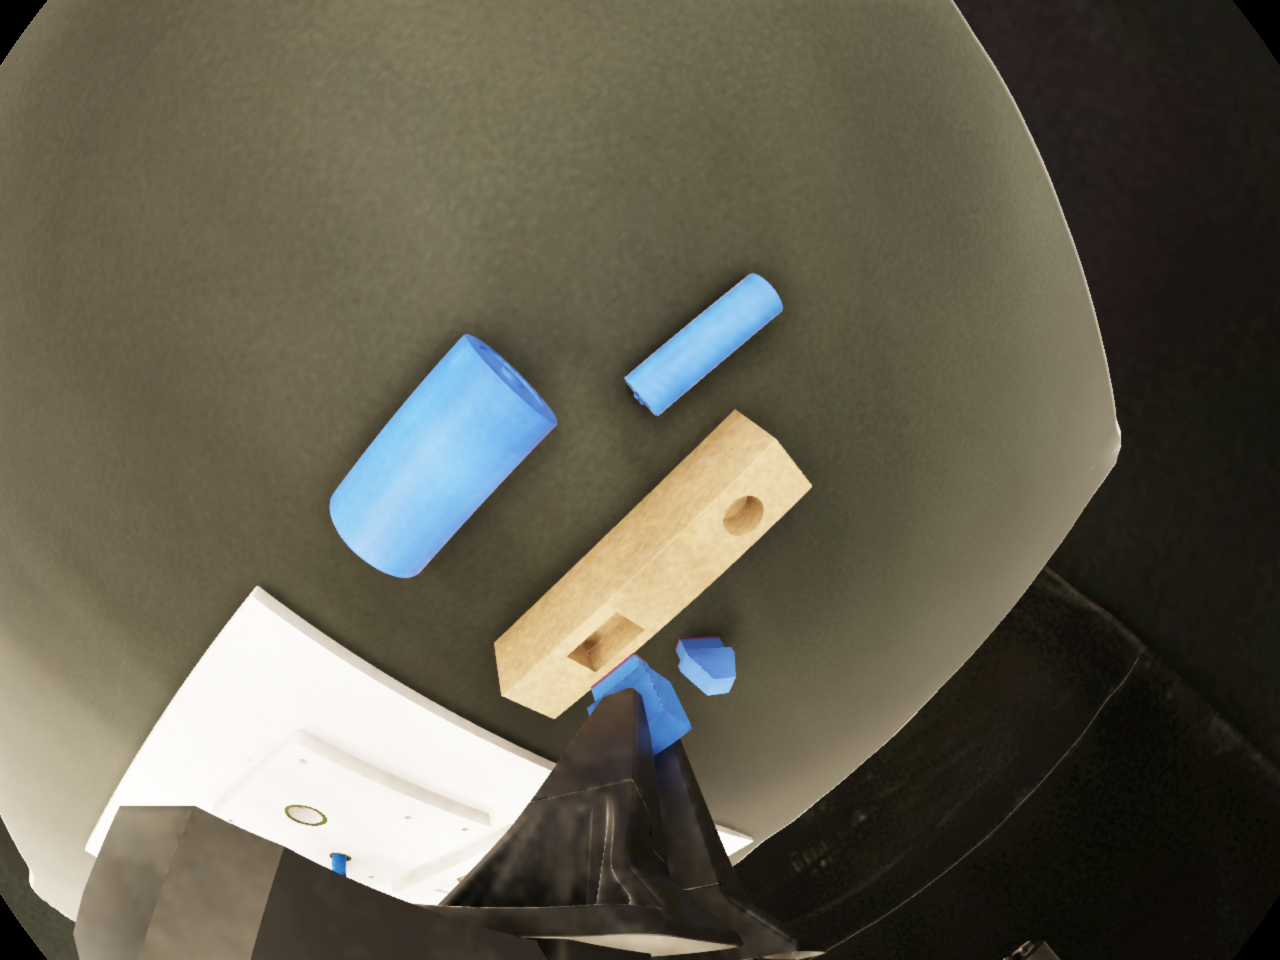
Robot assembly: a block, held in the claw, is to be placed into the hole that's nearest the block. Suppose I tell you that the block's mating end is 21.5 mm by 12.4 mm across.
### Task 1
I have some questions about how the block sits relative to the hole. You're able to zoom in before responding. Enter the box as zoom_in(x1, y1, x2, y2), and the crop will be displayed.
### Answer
zoom_in(530, 550, 690, 710)
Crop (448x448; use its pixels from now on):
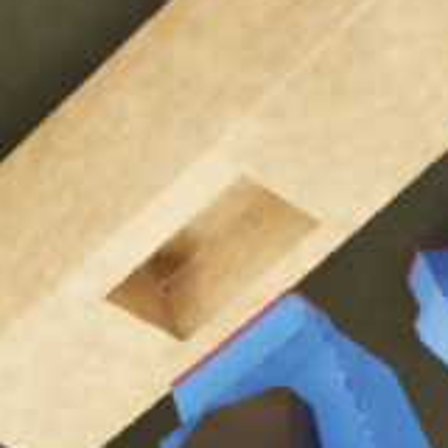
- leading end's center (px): [253, 353]
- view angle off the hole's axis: 46 degrees
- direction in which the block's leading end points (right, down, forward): [-0.28, -0.36, 0.89]
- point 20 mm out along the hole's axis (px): [260, 388]
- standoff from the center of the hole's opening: 1.68 cm
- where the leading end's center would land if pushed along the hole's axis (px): [213, 248]
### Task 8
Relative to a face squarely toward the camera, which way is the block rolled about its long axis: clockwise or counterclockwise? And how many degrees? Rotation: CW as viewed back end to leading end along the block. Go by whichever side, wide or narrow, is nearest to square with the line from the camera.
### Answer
counterclockwise, 26 degrees
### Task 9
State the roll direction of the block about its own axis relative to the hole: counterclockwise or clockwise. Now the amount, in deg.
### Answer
clockwise, 3 degrees
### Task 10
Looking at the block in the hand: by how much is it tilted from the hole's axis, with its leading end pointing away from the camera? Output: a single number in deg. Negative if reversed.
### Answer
5
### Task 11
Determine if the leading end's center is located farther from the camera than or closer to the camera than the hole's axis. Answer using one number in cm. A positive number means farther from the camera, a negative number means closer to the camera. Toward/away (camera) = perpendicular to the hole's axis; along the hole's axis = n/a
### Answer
-0.20
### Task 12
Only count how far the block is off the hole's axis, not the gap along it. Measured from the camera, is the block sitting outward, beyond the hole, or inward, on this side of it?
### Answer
Inward
